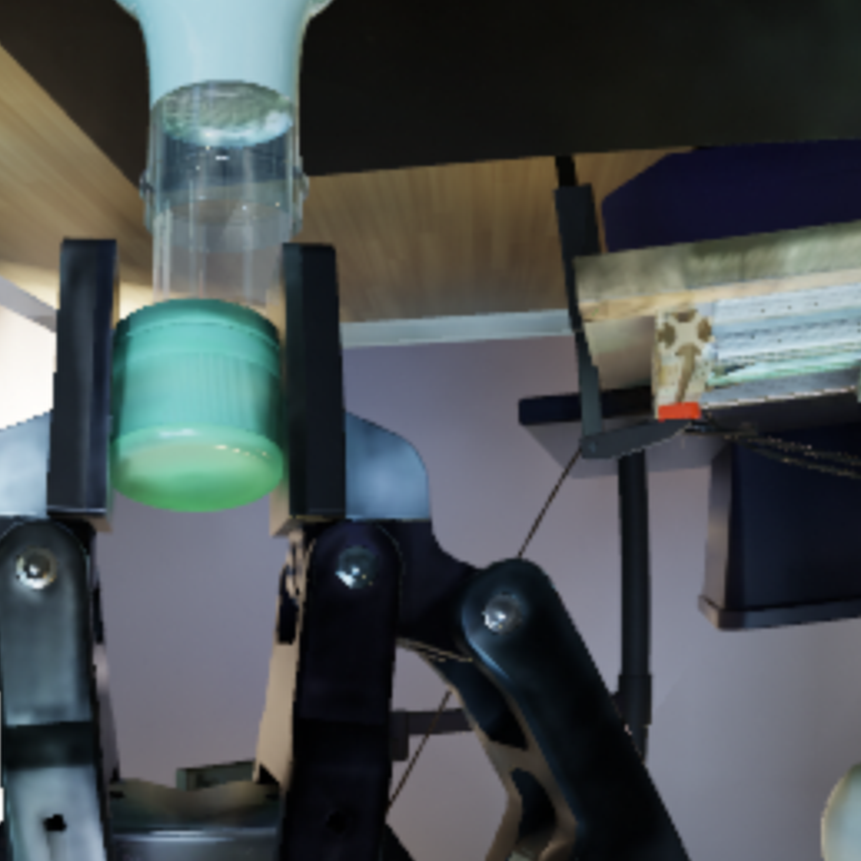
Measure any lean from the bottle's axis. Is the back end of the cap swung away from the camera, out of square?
No
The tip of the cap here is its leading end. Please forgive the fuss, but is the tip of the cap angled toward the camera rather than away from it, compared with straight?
No
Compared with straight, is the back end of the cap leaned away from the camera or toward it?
Toward the camera
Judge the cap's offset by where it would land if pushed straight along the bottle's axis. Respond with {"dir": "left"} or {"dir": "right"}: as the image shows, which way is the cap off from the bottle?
{"dir": "left"}
